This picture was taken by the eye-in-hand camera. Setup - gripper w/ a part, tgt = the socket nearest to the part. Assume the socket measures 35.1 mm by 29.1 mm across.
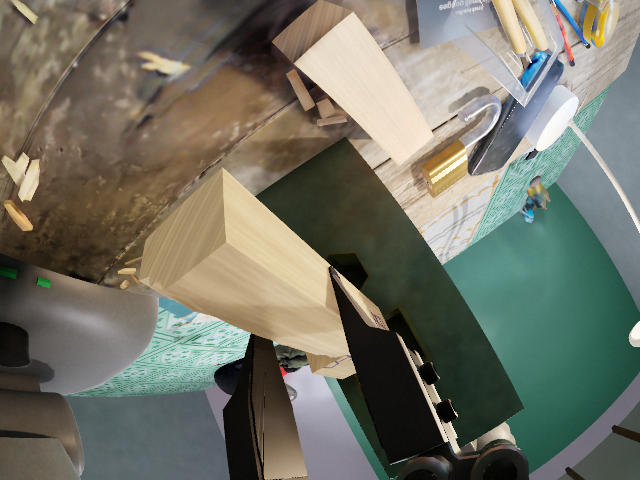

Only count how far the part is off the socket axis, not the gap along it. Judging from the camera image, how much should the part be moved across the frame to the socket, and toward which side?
9 mm toward the right
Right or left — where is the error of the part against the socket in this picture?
Left
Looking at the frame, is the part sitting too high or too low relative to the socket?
Too high
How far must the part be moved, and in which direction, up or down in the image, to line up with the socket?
4 mm down
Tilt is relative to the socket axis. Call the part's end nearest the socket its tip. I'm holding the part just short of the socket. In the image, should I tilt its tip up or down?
Up
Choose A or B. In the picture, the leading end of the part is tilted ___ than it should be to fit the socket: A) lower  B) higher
A
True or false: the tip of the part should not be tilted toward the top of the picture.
False
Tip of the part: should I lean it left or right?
Left.
